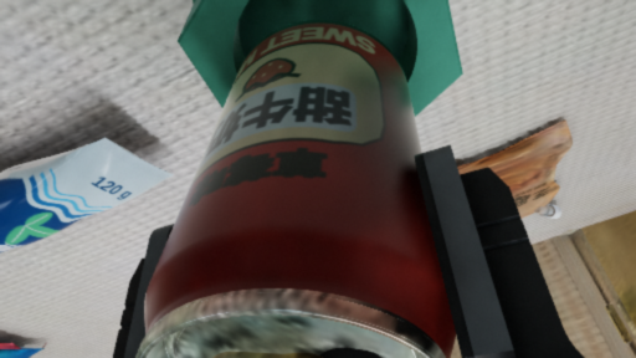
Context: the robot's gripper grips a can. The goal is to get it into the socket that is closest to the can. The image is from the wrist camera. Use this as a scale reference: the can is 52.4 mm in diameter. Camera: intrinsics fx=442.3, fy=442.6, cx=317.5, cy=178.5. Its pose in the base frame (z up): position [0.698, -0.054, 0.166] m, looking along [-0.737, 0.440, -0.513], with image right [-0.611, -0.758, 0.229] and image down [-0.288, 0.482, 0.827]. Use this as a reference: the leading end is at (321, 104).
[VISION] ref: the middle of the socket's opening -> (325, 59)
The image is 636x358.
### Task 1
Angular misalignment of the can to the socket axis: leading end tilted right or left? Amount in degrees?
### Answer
right, 4 degrees

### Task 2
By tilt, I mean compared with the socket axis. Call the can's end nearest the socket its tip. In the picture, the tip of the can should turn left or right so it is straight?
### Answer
left

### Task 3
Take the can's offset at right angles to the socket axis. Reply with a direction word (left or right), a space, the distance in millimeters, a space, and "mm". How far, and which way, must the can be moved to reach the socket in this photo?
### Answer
right 2.0 mm

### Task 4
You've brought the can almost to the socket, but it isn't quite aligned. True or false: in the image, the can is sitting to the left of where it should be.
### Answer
True

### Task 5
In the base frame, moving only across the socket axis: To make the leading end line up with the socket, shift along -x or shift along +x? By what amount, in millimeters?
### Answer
+x, 7.4 mm

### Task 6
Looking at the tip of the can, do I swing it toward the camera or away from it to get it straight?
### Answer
Toward

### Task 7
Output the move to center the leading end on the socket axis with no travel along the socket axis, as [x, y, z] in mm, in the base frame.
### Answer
[7.4, -8.4, -2.5]

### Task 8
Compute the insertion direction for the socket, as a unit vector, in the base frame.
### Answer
[-0.32, 0.00, -0.95]

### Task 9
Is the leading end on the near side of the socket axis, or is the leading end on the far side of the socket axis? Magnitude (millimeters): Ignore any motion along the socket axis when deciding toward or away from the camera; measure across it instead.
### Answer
far side, 11.3 mm

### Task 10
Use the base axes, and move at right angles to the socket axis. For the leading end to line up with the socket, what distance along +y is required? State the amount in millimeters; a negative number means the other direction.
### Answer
-8.4

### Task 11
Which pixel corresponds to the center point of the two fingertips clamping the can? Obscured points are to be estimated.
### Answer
(307, 223)

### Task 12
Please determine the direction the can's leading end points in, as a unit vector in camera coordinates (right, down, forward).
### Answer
[0.06, -0.64, 0.76]

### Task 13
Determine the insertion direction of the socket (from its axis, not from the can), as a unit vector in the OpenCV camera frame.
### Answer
[-0.02, -0.69, 0.72]

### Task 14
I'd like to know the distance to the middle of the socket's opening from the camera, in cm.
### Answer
13.6 cm

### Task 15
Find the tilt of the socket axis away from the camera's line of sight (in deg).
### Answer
29 degrees

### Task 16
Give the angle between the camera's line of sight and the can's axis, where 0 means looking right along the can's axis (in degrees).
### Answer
31 degrees

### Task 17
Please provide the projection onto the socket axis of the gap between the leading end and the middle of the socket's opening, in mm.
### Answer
7.0 mm

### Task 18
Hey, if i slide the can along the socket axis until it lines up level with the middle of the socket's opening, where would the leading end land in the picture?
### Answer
(320, 91)
